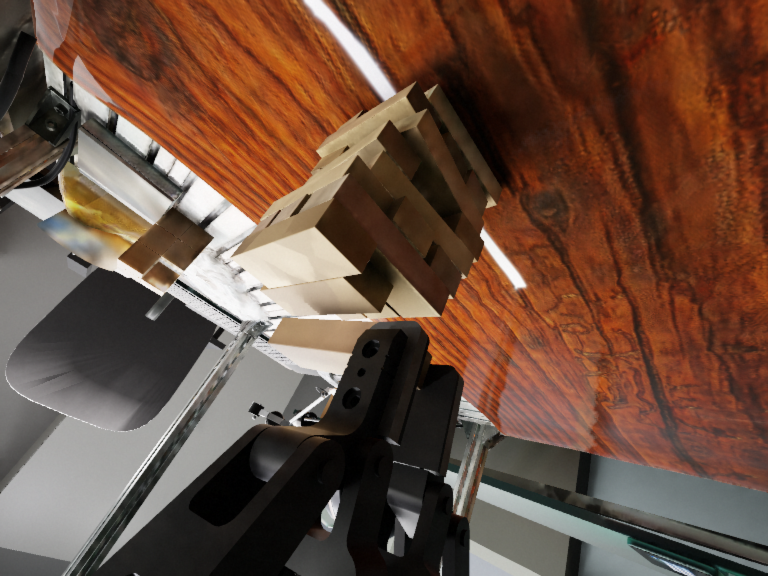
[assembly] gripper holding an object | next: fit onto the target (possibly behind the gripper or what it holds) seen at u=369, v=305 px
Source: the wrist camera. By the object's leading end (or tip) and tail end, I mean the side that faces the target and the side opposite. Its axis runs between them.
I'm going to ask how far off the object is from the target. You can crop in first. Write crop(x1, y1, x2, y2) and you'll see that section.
crop(210, 170, 440, 400)
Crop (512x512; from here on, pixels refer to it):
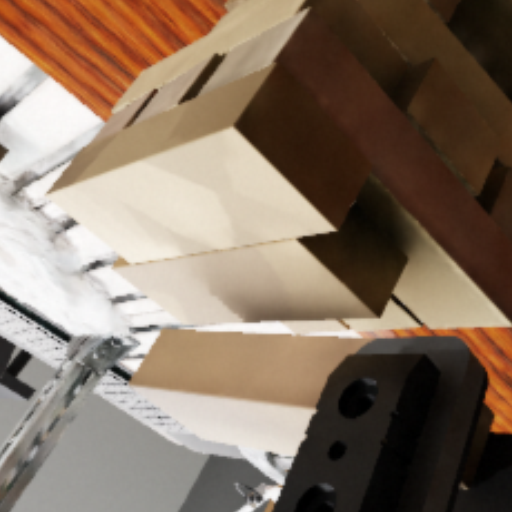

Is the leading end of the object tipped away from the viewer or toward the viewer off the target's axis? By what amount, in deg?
1° away

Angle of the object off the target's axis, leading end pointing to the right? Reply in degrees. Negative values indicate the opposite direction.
-1

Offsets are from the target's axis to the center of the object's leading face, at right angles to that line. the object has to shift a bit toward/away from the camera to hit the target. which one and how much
away, 17 mm

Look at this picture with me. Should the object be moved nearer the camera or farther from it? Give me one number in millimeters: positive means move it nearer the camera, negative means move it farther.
-17 mm

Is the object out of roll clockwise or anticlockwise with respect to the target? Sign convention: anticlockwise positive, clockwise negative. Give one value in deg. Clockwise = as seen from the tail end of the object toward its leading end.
-5

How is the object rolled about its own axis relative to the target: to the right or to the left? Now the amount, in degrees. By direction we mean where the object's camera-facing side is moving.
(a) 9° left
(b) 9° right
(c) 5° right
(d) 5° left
c

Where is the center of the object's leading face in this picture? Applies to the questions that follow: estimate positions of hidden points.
(312, 366)

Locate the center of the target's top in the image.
(354, 301)

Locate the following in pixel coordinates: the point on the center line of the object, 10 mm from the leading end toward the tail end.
(290, 410)

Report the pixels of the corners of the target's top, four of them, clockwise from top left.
(285, 271), (359, 266), (424, 332), (349, 331)

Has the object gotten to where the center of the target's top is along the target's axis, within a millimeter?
no

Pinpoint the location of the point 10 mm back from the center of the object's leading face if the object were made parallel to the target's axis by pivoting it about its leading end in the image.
(289, 409)

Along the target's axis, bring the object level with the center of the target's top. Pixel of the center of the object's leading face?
(362, 269)
